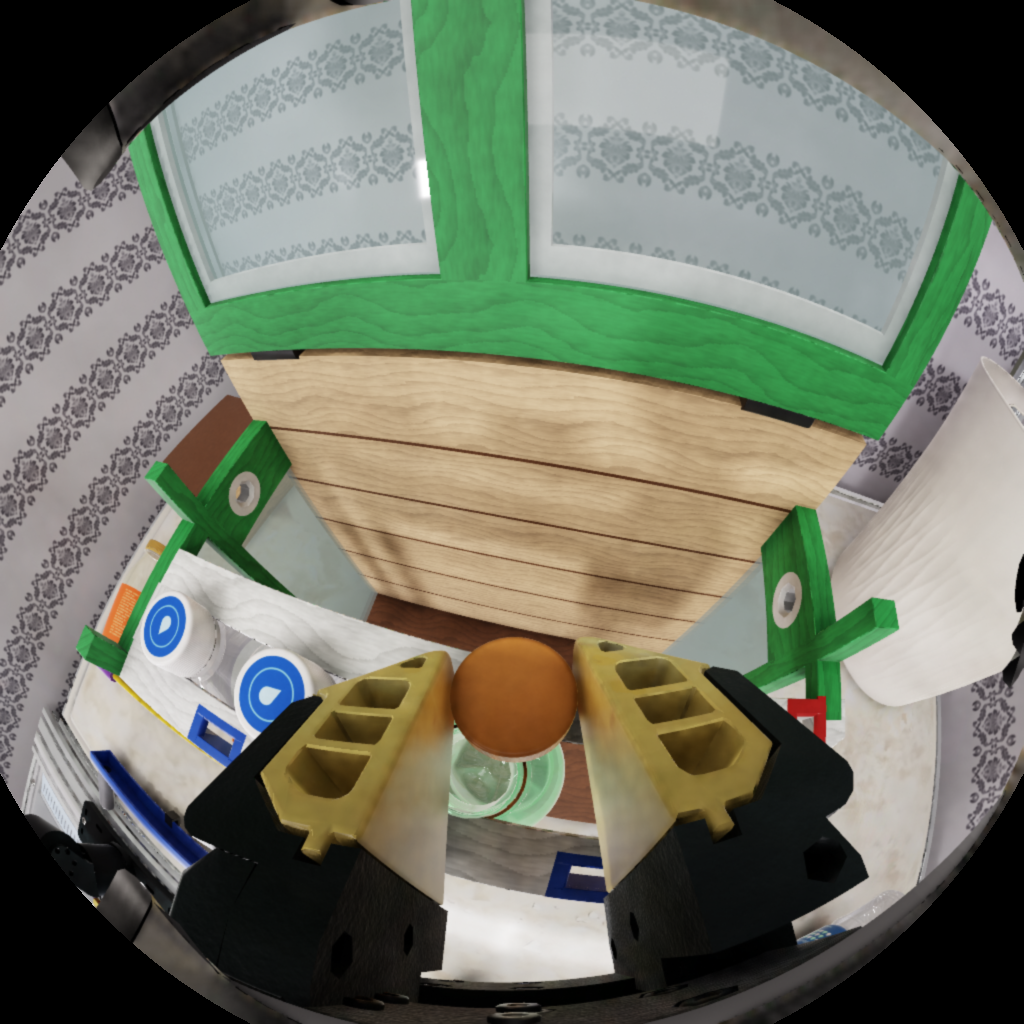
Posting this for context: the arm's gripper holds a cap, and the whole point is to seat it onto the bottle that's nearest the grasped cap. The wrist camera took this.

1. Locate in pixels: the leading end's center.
(514, 705)

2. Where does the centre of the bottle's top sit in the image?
(467, 772)

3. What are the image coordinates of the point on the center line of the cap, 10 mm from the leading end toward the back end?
(513, 696)

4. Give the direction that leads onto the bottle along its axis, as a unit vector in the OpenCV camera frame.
[0.03, 0.58, 0.82]

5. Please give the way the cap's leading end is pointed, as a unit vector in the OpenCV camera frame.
[0.03, 0.64, 0.77]

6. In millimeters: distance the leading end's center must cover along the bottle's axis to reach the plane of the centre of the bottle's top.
Can't tell exactly when looking along the axis: about 0 to 10 mm. A side view would settle it.

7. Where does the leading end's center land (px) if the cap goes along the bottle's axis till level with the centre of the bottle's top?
(514, 706)

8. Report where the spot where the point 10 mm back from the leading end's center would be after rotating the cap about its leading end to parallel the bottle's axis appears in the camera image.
(513, 699)

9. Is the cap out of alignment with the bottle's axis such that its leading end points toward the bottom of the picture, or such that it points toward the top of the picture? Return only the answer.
Down

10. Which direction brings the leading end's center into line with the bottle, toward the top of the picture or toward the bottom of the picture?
Down

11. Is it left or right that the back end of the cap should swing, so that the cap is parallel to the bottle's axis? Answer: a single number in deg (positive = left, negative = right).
0

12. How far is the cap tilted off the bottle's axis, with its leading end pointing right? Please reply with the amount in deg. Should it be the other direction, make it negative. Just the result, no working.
0

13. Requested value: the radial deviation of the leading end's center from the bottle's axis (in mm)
21.7
